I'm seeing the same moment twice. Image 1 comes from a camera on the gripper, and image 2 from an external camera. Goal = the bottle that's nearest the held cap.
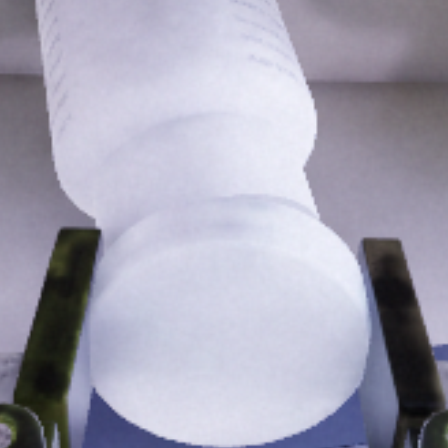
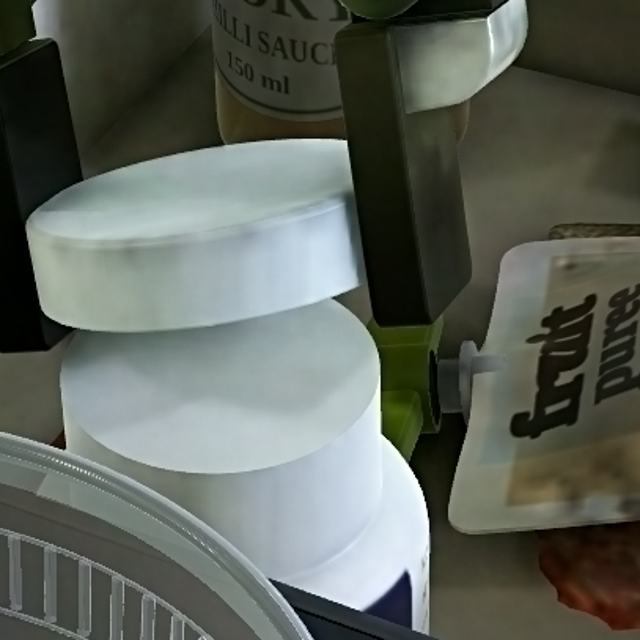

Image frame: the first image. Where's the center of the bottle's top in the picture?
(216, 259)
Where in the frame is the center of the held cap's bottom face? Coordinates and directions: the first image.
(228, 304)
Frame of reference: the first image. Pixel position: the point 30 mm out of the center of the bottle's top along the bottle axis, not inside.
(254, 419)
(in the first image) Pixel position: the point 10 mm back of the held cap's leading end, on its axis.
(228, 349)
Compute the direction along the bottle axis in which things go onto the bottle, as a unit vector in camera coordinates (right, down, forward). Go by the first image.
[-0.25, -0.75, 0.61]
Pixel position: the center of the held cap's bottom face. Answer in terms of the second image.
(223, 274)
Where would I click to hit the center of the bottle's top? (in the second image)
(220, 369)
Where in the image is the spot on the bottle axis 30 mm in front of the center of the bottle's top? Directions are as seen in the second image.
(210, 174)
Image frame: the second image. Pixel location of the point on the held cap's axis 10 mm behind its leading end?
(209, 198)
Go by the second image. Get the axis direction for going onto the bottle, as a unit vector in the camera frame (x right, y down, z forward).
[0.04, 0.80, 0.60]
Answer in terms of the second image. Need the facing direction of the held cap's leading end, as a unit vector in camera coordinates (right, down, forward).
[0.17, 0.95, 0.27]
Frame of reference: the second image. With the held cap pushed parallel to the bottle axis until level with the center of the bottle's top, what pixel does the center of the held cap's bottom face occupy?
(226, 346)
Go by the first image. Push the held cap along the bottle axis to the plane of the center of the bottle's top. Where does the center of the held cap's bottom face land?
(214, 246)
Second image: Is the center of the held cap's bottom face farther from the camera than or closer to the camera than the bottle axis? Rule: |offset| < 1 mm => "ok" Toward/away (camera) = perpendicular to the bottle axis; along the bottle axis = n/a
Farther
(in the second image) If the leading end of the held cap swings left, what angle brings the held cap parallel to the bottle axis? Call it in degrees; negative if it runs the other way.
+6.9
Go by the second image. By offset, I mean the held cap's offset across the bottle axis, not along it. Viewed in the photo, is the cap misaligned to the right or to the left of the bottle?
Right
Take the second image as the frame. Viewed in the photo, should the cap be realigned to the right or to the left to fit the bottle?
Left
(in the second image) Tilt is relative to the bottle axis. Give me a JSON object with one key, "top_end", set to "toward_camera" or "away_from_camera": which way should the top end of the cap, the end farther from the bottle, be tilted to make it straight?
{"top_end": "toward_camera"}
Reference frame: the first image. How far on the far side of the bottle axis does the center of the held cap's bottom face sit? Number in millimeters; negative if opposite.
-4.6
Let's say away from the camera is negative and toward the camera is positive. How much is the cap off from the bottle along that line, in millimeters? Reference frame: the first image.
+4.6 mm
